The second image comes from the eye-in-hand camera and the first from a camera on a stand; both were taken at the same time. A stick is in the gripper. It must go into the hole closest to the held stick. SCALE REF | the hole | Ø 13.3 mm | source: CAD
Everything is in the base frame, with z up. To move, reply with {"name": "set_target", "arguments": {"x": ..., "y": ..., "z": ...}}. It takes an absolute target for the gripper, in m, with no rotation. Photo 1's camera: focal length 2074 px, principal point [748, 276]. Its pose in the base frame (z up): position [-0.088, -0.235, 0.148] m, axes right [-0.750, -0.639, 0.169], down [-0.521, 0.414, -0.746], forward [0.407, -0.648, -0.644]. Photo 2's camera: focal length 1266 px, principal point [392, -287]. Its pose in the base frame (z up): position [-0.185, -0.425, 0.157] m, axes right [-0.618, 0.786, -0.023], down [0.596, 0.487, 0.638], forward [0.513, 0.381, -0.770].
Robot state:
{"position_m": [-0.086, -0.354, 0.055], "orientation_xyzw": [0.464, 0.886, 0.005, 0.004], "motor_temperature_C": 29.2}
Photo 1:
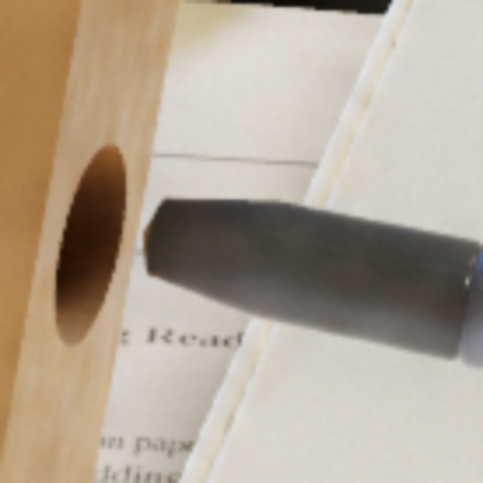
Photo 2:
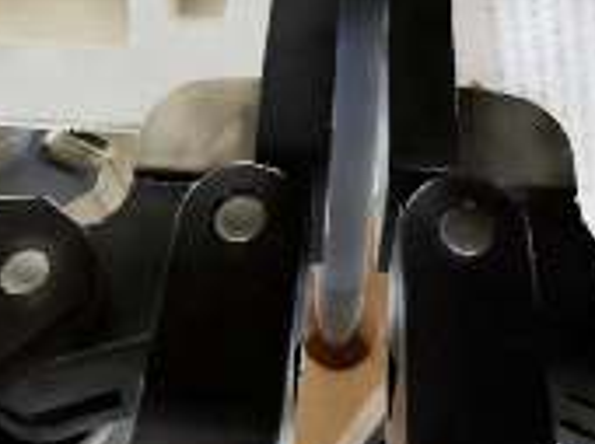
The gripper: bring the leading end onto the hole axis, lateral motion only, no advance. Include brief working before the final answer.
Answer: Now at [-0.086, -0.354, 0.055]
Move by [0.000, 0.000, -0.002]
x: -0.086 + 0.000 = -0.086
y: -0.354 + 0.000 = -0.354
z: 0.055 - 0.002 = 0.053
So: {"name": "set_target", "arguments": {"x": -0.086, "y": -0.354, "z": 0.053}}

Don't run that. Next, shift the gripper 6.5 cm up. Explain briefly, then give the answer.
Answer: Now at [-0.086, -0.354, 0.055]
Move by [0.000, 0.000, 0.065]
x: -0.086 + 0.000 = -0.086
y: -0.354 + 0.000 = -0.354
z: 0.055 + 0.065 = 0.120
So: {"name": "set_target", "arguments": {"x": -0.086, "y": -0.354, "z": 0.120}}
